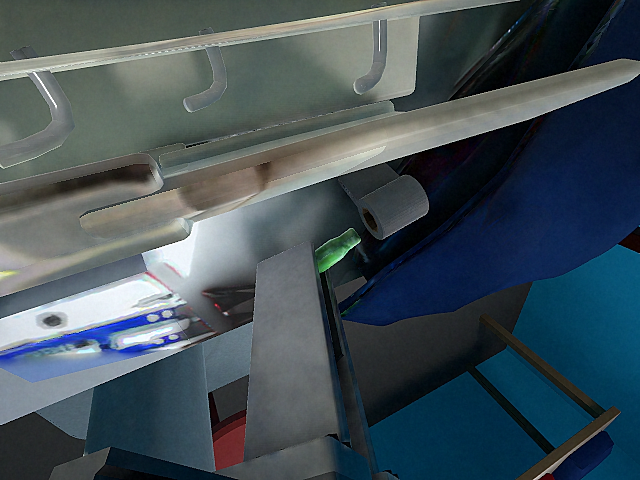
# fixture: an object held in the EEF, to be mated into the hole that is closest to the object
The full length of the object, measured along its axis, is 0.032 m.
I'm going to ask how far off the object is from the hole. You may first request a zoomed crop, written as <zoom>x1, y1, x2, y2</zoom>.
<zoom>300, 190, 400, 290</zoom>
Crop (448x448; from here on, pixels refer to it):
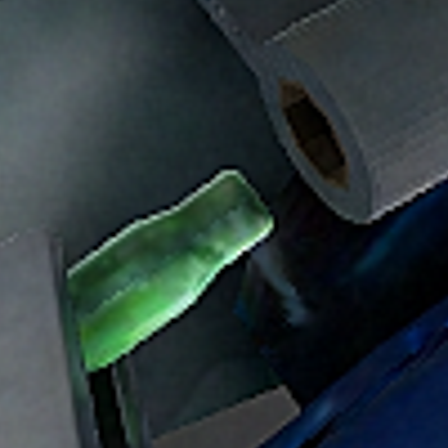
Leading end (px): (254, 196)
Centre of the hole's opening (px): (312, 133)
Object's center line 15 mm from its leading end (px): (144, 276)
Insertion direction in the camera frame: [0.86, -0.48, 0.15]
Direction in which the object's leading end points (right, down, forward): [0.81, -0.59, -0.02]
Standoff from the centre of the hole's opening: 6.4 mm
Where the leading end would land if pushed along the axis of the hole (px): (303, 169)
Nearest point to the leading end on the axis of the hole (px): (261, 162)
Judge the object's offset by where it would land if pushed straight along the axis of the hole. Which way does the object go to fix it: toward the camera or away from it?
Toward the camera, 8.7 mm.
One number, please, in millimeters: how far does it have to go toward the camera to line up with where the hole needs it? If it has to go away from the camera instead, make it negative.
+8.7 mm
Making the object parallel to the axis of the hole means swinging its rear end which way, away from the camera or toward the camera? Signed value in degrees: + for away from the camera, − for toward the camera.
-10
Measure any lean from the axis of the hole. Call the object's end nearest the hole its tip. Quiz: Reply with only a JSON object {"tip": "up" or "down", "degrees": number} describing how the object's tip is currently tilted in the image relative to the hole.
{"tip": "up", "degrees": 7}
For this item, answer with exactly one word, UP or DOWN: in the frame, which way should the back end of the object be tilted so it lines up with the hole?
UP
